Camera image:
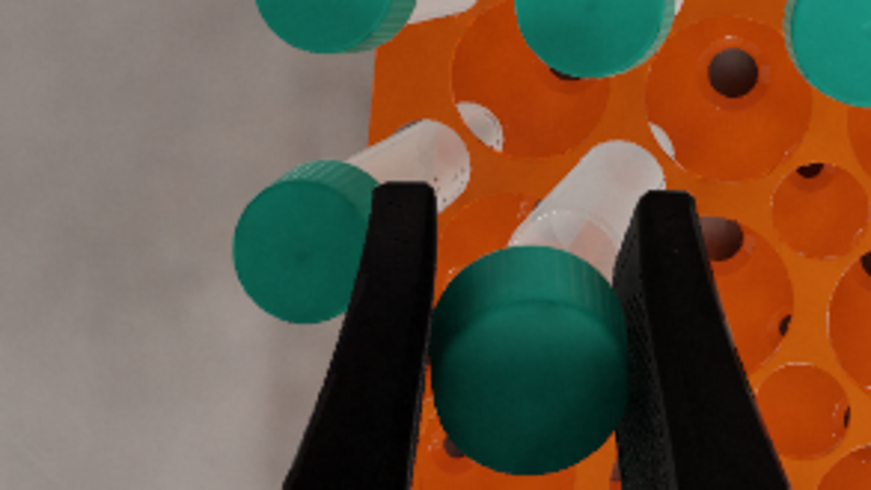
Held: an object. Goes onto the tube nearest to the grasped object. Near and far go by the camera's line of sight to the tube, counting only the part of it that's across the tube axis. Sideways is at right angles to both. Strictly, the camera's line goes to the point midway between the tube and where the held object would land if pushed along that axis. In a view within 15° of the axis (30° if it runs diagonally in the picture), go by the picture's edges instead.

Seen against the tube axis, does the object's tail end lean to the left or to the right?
right
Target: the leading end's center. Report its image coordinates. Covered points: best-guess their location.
[527, 335]
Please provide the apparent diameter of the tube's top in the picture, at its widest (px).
127
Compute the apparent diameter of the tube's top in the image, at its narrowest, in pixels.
121
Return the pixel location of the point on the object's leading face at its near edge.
[578, 254]
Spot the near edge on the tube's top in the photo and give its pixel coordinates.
[598, 215]
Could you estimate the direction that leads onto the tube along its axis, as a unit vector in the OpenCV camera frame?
[0.13, -0.02, 0.99]
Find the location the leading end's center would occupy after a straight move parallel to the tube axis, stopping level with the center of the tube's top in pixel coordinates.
[567, 269]
